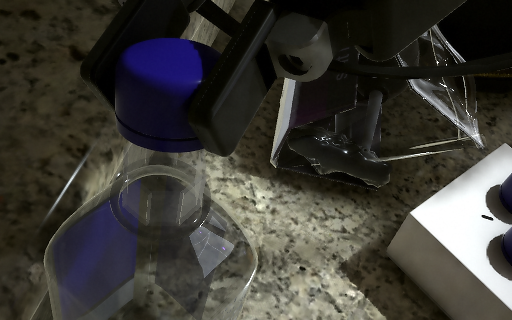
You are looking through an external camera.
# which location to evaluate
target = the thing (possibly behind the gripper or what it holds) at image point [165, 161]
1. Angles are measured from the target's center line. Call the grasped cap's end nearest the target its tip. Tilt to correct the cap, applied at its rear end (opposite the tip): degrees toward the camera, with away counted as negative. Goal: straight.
18°
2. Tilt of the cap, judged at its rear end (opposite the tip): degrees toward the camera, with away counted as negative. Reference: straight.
-18°
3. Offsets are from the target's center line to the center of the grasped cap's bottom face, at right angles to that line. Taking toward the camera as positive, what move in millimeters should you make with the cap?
2.8 mm
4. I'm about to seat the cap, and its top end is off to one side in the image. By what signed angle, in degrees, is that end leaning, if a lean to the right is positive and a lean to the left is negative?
-4°
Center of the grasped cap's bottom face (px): (172, 122)
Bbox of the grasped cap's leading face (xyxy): [115, 96, 227, 152]
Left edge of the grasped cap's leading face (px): (116, 119)
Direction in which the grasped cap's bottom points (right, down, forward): [-0.11, 0.83, 0.54]
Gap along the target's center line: 14.0 mm
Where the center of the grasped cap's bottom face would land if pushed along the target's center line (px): (168, 154)
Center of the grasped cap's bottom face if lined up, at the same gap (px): (168, 130)
